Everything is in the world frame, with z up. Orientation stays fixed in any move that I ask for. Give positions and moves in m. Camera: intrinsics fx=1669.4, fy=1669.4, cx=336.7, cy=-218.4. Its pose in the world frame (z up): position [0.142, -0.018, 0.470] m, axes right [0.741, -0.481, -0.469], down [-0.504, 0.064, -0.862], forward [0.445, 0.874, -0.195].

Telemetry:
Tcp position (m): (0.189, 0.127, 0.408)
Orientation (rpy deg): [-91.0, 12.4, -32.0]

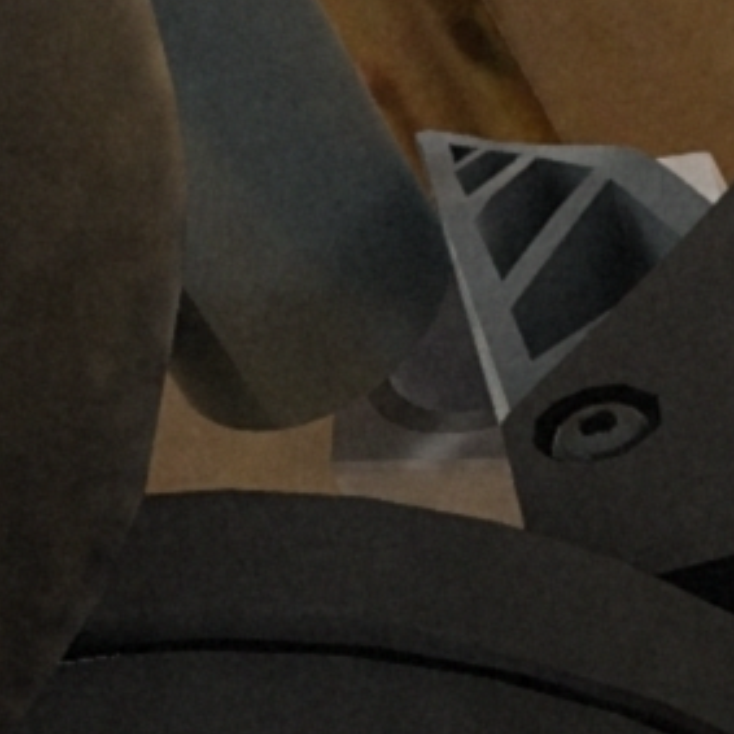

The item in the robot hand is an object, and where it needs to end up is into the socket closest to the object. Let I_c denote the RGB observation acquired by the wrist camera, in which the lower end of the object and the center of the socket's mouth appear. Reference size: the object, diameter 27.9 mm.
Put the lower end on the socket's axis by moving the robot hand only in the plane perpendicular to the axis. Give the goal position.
(0.206, 0.122, 0.408)
